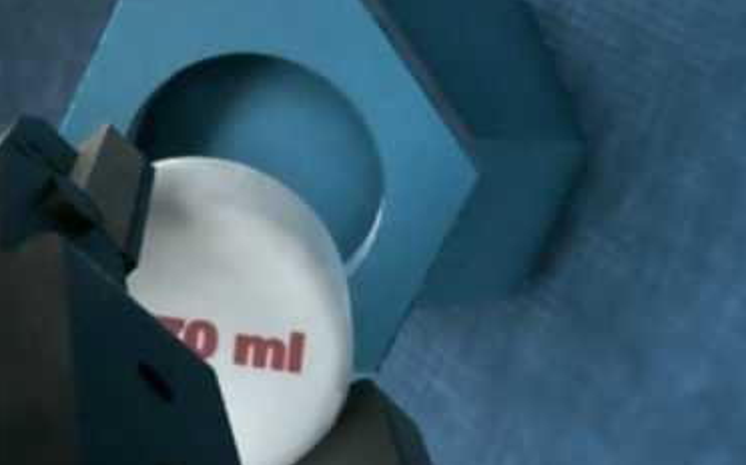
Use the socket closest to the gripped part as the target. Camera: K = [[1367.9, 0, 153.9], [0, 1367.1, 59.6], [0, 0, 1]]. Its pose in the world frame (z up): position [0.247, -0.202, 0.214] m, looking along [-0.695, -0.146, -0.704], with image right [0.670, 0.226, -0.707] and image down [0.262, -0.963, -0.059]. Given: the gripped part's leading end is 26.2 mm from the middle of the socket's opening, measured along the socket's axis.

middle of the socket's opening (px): (248, 184)
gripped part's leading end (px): (203, 291)
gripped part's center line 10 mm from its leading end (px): (198, 328)
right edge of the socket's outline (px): (384, 189)
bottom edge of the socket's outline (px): (247, 315)
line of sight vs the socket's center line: 13.0°
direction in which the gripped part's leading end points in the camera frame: [0.09, -0.23, 0.97]
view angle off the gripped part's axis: 23.0°
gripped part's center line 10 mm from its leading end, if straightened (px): (189, 316)
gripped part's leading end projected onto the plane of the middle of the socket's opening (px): (232, 237)
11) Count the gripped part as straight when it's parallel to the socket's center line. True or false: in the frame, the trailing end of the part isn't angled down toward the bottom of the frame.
False
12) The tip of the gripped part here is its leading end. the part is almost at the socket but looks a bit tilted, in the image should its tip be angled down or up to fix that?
its tip should be angled down.
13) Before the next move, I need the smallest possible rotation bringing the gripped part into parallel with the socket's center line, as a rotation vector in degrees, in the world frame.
[-5, -7, 3]
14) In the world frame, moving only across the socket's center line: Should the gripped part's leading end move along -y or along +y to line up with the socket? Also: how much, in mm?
7.4 mm +y
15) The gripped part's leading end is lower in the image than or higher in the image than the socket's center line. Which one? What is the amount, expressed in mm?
7.1 mm lower
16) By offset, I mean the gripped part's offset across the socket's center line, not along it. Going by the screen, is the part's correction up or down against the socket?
The correction is up on the screen.
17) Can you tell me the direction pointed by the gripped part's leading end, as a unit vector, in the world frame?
[-0.67, 0.10, -0.73]
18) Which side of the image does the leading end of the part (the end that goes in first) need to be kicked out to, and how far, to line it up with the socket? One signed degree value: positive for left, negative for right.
-5.1°
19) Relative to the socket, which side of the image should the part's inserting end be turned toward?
Right
